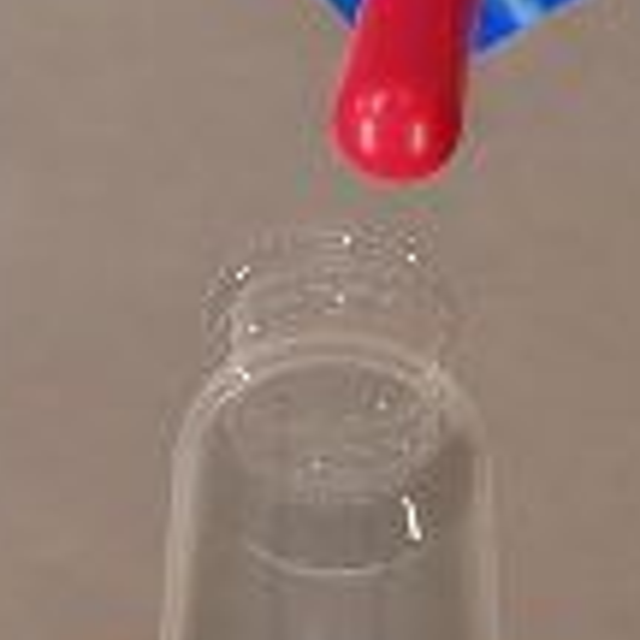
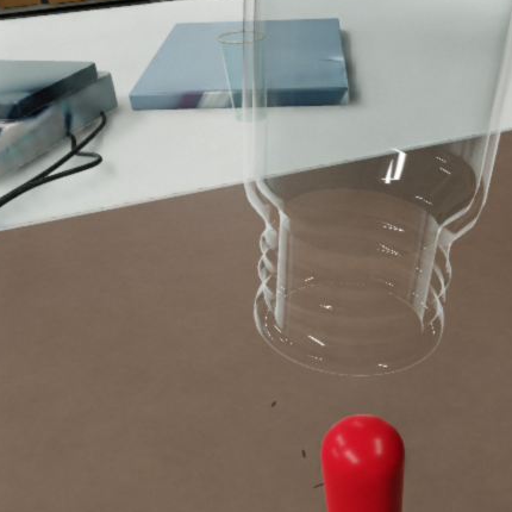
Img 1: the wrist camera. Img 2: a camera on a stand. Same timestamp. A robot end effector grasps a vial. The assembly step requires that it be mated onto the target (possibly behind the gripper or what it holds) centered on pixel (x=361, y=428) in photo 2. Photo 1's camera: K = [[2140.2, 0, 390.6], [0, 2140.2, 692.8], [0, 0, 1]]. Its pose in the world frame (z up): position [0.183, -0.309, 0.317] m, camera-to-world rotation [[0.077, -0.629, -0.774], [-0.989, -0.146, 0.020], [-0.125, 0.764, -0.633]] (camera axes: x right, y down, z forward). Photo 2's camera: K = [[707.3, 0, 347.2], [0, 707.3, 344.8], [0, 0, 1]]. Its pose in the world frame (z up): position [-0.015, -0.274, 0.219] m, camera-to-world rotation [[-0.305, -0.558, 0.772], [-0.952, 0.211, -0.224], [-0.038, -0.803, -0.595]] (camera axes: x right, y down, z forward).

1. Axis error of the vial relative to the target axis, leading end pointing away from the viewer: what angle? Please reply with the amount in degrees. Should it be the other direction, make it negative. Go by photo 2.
-1.8
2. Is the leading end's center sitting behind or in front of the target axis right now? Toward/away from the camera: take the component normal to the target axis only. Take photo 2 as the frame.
In front
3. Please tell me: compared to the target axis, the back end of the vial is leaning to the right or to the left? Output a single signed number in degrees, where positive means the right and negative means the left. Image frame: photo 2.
7.6
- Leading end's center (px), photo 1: [333, 317]
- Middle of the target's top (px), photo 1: [390, 151]
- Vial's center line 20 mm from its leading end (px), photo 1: [332, 476]
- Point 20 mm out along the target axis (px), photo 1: [363, 285]
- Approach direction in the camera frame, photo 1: [0.13, -0.76, 0.63]
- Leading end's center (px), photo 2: [348, 323]
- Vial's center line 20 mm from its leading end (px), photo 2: [365, 169]
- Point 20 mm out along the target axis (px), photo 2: [358, 315]
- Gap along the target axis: 21.3 mm
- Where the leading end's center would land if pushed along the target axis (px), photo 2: [353, 445]
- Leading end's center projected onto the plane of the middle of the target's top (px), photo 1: [365, 174]
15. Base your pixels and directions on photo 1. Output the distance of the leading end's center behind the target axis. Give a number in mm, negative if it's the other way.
3.3
